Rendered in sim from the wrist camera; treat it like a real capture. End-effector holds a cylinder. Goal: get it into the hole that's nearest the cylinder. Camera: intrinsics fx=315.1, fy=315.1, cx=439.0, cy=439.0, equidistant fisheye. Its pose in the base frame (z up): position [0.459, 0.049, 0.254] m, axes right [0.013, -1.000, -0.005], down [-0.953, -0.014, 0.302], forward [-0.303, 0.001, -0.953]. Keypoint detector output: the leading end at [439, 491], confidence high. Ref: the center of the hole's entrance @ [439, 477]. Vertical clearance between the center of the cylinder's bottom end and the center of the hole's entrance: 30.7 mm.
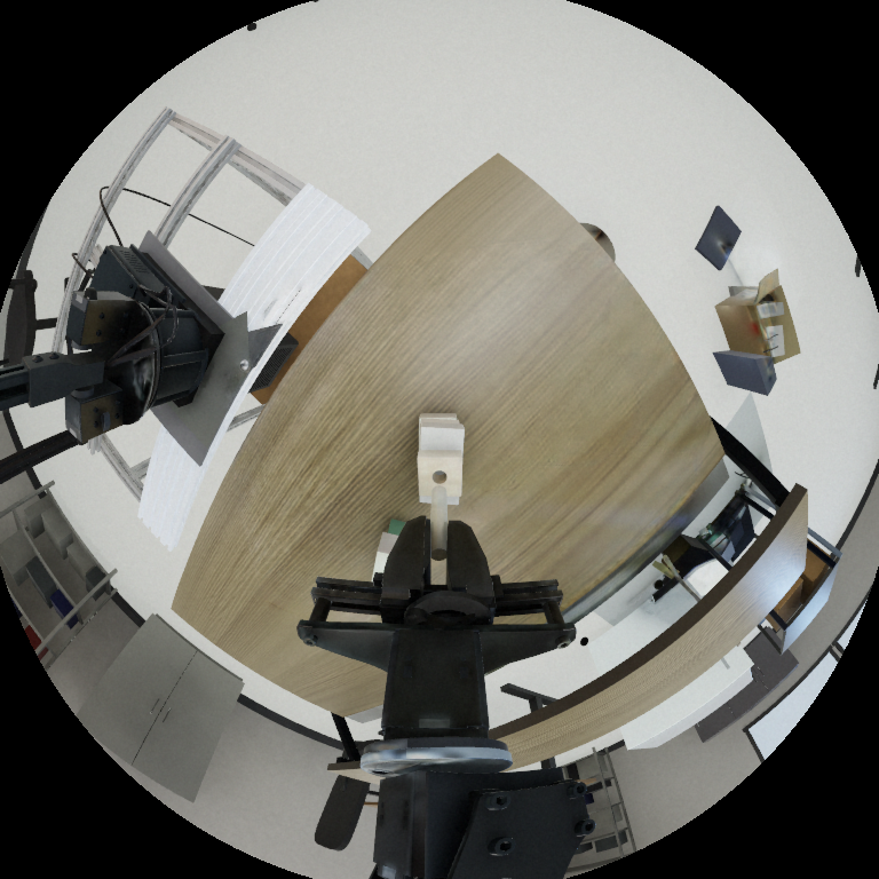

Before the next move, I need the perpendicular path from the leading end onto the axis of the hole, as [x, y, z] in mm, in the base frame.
[-4.9, -0.1, 0.0]

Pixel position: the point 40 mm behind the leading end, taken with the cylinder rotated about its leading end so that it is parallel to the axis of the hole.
[438, 530]

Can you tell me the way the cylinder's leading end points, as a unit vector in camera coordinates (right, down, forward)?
[0.00, -0.46, 0.89]

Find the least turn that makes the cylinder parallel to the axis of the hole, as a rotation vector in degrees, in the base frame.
[0, 10, 0]

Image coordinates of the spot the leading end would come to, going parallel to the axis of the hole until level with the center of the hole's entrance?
[439, 470]

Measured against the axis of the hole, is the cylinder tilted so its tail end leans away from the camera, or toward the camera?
away

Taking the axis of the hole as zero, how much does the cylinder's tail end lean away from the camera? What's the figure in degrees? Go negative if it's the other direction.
10

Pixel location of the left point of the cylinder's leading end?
[431, 491]

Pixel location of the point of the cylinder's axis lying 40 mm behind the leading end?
[438, 541]

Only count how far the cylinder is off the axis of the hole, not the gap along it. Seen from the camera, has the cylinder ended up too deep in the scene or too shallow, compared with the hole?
Too shallow

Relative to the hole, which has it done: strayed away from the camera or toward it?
toward

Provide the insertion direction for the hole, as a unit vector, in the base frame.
[0.00, 0.00, -1.00]

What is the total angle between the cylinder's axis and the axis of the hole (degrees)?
10 degrees
